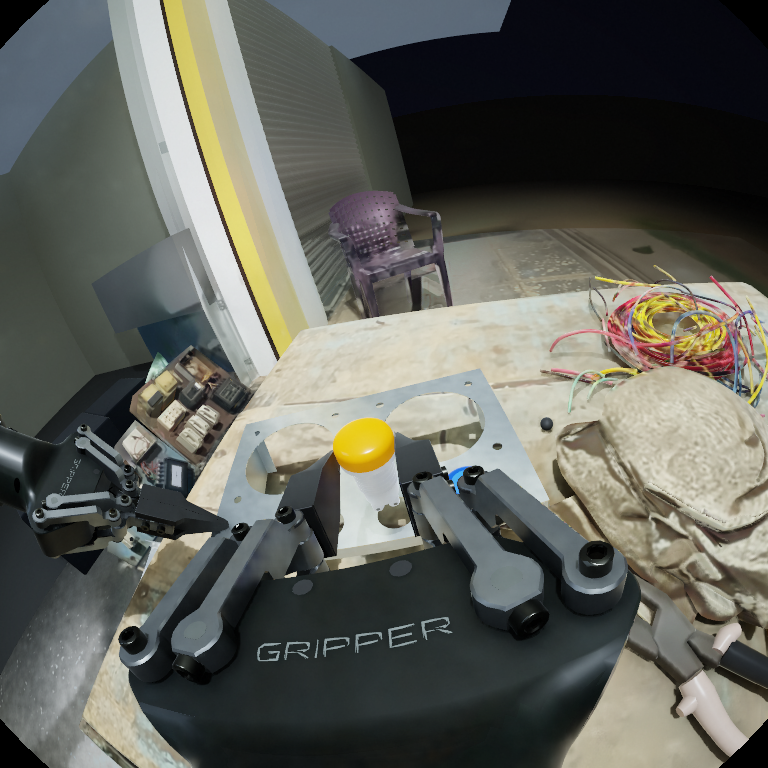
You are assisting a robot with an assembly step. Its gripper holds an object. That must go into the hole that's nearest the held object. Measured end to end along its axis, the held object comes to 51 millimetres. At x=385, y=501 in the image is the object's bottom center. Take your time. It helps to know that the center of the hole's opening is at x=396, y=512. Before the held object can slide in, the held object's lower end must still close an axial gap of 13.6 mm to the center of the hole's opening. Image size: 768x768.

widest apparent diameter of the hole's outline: 39 px
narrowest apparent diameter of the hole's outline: 31 px
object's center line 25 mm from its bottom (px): x=374, y=471

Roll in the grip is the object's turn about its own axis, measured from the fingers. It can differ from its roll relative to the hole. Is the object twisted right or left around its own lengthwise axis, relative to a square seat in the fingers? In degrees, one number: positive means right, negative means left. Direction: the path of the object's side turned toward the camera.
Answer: 4

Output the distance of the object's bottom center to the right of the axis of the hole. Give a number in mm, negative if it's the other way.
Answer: -3

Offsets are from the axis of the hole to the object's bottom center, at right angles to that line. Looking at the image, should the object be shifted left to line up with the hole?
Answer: No
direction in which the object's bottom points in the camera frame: [0.22, 0.79, 0.57]
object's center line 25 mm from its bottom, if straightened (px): x=373, y=471

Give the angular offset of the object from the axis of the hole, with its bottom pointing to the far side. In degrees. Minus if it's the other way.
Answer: 1
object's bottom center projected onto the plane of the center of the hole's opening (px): x=391, y=515

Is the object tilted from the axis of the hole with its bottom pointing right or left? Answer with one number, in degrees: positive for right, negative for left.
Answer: -1
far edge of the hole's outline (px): x=390, y=498
